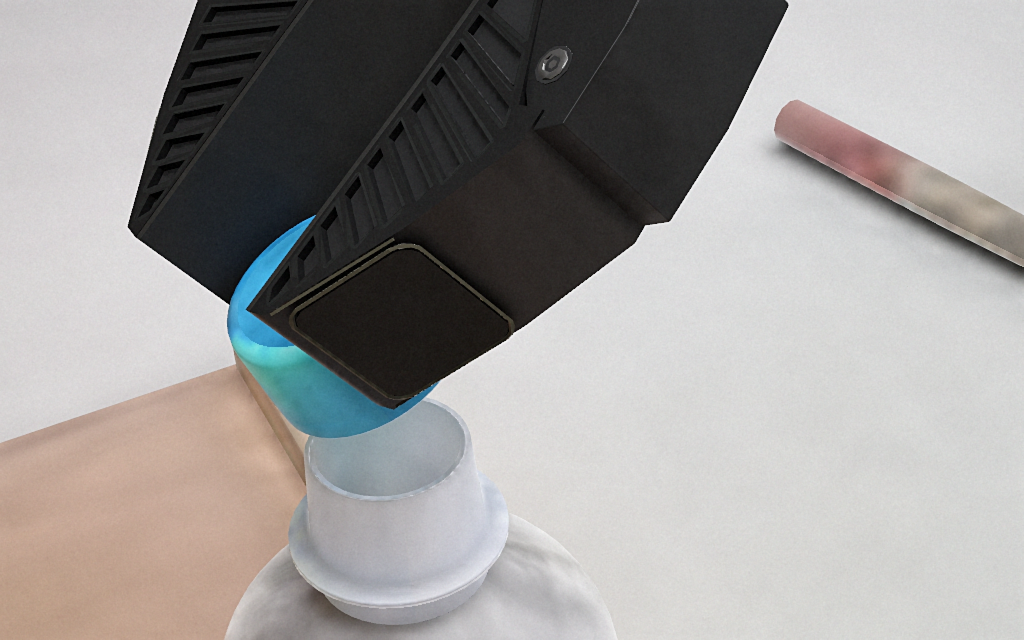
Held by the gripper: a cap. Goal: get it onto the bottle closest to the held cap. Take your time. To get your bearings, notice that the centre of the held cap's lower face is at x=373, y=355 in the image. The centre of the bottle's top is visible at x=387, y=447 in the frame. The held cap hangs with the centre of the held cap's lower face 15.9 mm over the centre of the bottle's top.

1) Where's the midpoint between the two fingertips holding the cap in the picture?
x=256, y=319
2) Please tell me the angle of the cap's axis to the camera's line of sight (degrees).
53°
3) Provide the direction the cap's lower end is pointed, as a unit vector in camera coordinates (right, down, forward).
[0.45, 0.64, 0.62]
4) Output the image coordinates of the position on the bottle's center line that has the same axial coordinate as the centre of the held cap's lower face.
x=375, y=363
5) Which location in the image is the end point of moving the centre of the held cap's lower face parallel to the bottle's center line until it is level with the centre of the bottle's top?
x=385, y=439
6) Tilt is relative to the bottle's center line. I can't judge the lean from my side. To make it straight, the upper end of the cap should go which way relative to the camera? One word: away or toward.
away
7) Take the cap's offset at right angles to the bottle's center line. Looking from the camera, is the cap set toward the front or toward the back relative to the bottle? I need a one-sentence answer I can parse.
It is set toward the back.
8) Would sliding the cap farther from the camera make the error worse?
Yes
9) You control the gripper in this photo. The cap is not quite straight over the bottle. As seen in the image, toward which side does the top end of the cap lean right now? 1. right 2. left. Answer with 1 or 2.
2
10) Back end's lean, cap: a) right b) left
b
